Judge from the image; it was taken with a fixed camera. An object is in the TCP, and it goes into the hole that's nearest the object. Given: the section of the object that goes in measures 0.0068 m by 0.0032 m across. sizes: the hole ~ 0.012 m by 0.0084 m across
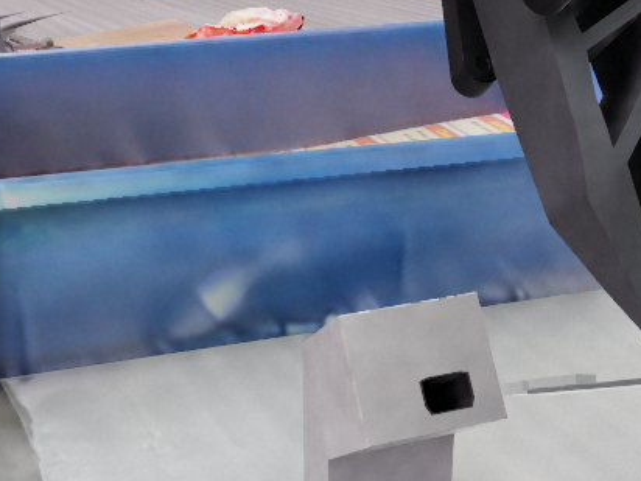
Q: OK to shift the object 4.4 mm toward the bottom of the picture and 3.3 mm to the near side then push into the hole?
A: Not yet. That move goes the wrong way. Tilt the object's rear end 5.9° toward the top of the picture, pivoting on its leading end. Twist it 11.7° counterclockwise, as seen from its rear end. Shift the object 4.4 mm toward the top of the picture and 3.3 mm to the near side. Then slide it straight in.
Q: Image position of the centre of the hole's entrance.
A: [447, 392]
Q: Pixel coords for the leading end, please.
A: [512, 389]
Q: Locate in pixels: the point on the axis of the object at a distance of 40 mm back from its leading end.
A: [611, 379]
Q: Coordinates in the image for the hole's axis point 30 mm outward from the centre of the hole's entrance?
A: [498, 373]
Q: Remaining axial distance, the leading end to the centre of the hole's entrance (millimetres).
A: 27.2 mm
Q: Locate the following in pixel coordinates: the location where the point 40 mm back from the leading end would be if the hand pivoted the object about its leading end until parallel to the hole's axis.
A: [604, 358]
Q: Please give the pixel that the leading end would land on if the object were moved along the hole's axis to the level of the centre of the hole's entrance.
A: [465, 405]
